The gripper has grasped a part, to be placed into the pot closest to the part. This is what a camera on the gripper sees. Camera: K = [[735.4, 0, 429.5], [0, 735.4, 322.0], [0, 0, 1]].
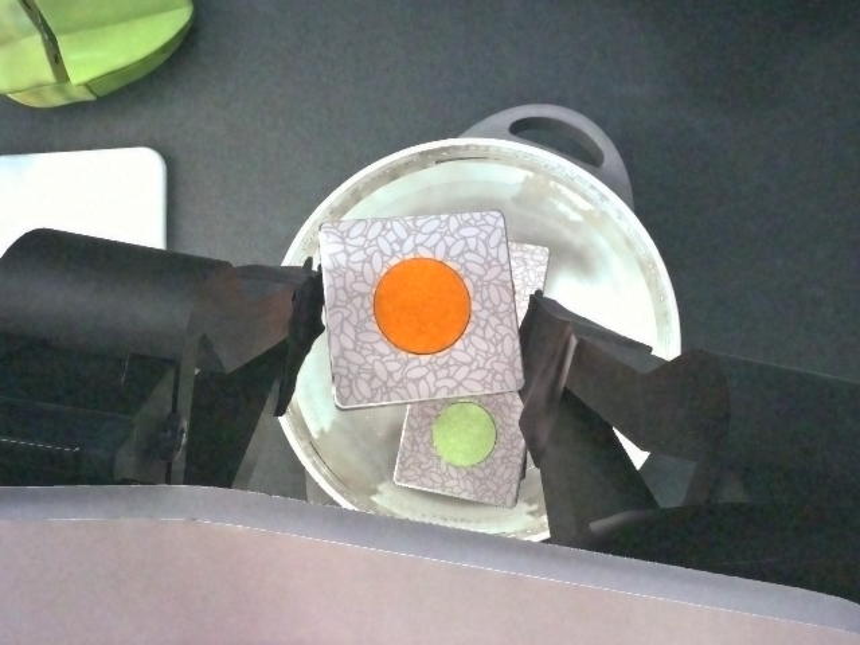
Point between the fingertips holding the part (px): (416, 313)
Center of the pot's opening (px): (467, 339)
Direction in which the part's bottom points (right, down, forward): [-0.14, 0.13, 0.98]
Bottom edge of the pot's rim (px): (468, 545)
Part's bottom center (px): (410, 322)
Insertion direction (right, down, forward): [0.09, 0.10, 0.99]
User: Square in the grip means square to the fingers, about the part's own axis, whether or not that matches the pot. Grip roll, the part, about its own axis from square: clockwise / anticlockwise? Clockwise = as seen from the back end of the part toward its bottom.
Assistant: Anticlockwise
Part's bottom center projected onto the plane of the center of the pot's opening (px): (429, 337)
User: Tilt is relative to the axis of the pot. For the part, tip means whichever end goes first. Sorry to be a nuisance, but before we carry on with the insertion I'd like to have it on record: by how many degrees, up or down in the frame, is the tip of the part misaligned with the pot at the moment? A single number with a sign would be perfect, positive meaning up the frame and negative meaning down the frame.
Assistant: -2°
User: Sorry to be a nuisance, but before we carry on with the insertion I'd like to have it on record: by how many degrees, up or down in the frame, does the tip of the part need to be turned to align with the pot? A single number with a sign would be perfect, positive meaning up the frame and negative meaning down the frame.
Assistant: +2°
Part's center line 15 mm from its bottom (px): (418, 312)
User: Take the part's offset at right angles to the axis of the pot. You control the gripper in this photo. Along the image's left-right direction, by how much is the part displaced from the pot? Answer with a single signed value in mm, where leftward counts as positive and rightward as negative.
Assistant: +10.8 mm
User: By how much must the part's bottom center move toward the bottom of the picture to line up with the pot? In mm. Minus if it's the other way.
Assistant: 0.5
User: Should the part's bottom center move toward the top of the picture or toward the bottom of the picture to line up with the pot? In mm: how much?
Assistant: 0.5 mm down
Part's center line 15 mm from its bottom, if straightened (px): (401, 315)
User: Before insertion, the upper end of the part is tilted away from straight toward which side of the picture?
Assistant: Right
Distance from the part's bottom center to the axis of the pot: 10.8 mm
